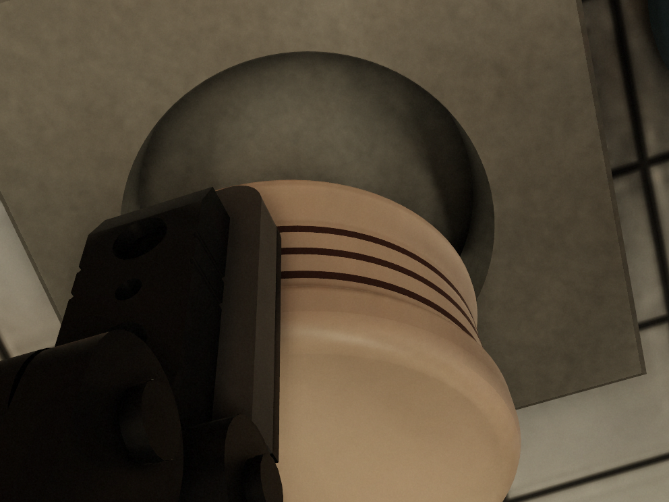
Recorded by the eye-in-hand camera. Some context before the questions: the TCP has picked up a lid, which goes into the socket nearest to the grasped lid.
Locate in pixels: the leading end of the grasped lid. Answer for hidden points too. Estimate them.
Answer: (284, 336)
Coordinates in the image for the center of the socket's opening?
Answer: (309, 241)
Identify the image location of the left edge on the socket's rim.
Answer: (120, 242)
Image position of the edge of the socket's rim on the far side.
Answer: (308, 401)
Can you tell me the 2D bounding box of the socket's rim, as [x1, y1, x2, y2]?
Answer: [120, 51, 494, 401]
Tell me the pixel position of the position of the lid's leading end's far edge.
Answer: (283, 453)
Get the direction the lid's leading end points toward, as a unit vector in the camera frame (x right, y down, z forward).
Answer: [-0.10, -0.63, 0.77]
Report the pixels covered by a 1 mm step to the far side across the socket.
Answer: 5.2
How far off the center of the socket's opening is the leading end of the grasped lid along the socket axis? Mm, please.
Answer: 13.0 mm
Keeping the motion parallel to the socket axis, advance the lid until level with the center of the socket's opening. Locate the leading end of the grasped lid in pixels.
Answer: (285, 302)
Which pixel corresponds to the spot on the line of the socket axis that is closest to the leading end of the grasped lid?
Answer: (310, 270)
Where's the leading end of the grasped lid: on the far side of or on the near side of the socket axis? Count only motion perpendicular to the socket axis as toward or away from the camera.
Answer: Far side
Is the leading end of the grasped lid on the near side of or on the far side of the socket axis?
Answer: Far side
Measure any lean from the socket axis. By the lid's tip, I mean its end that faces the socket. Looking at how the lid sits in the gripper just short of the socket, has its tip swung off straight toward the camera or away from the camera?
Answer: Its tip has swung 18° toward the camera.
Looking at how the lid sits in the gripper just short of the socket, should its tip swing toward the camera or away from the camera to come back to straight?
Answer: Its tip should swing 18° away from the camera.
